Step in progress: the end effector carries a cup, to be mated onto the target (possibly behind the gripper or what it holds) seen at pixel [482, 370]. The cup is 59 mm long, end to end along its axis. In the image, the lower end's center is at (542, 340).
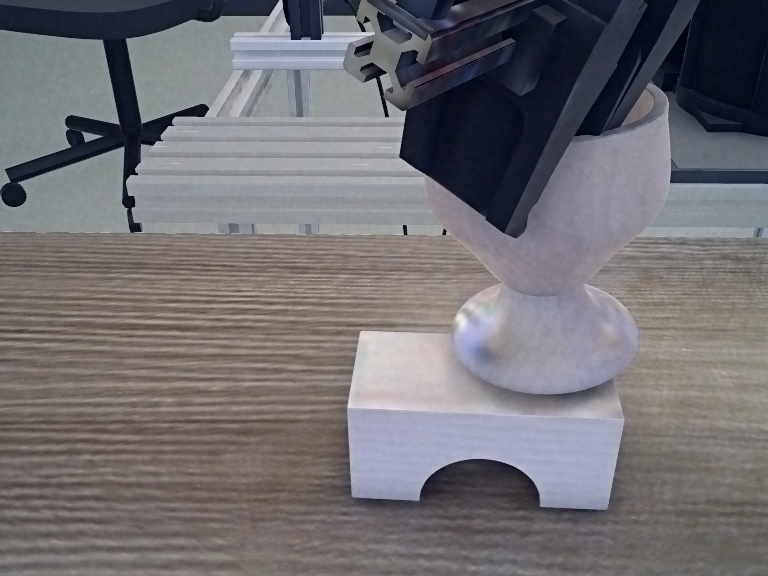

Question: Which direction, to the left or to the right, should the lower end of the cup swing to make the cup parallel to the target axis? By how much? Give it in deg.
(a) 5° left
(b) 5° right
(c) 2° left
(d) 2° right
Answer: a
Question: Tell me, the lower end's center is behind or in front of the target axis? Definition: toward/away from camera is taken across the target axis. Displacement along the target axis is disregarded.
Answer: behind
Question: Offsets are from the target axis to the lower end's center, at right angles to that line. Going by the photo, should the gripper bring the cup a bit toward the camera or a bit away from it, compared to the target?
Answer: A bit toward the camera, 9.3 mm.
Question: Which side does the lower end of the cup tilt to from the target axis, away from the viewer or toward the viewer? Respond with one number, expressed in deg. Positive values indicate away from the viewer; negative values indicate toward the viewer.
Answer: -1
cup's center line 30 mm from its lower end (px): (543, 228)
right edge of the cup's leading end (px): (636, 343)
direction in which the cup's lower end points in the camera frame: [0.09, 0.86, 0.51]
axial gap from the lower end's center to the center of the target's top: 3.9 mm
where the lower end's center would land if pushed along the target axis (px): (540, 353)
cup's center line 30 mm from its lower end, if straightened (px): (555, 229)
